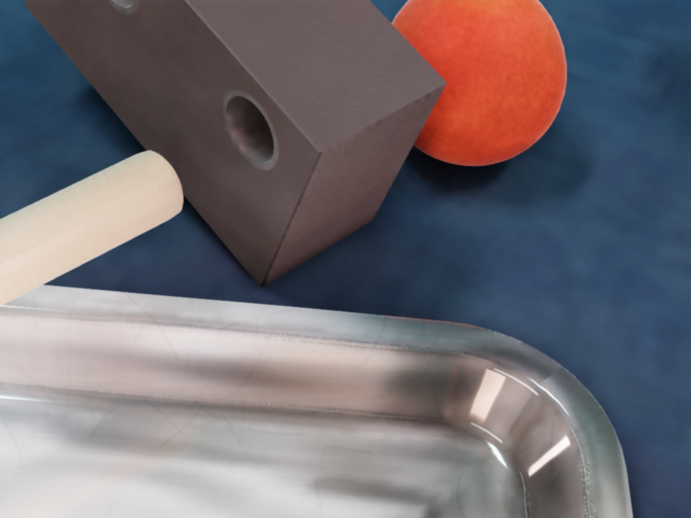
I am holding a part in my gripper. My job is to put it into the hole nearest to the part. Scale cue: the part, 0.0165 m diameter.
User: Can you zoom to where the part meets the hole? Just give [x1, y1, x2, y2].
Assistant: [0, 0, 400, 400]
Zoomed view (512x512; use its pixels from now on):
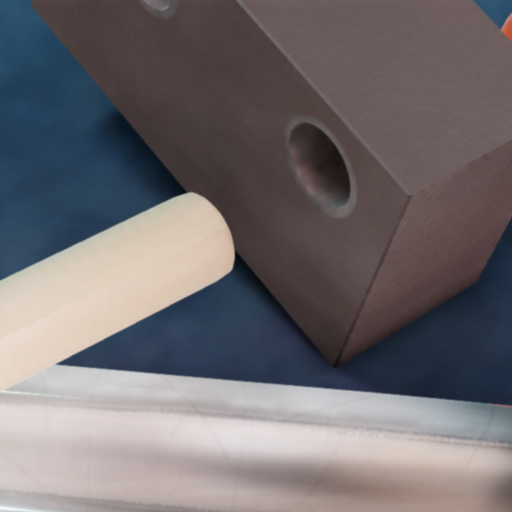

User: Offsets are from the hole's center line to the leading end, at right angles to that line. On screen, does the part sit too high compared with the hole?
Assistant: No

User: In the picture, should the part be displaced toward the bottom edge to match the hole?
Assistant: No

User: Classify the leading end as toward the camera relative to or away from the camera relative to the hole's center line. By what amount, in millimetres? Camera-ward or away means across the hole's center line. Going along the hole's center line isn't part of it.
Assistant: away, 1 mm

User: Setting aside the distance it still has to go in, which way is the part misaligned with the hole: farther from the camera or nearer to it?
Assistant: Farther

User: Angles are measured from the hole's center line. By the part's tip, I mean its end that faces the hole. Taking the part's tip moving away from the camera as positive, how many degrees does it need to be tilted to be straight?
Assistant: 6°

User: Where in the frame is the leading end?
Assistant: [218, 228]

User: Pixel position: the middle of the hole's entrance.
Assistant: [319, 166]

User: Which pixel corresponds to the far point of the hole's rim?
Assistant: [298, 177]

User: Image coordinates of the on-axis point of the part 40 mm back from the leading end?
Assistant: [16, 328]

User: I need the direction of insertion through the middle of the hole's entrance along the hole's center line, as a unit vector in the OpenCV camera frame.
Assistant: [0.72, -0.45, 0.52]

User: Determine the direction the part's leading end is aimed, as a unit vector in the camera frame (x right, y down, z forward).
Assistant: [0.79, -0.45, 0.43]

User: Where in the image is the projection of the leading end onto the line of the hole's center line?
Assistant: [217, 219]

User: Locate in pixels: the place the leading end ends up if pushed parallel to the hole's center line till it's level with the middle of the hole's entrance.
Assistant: [319, 174]
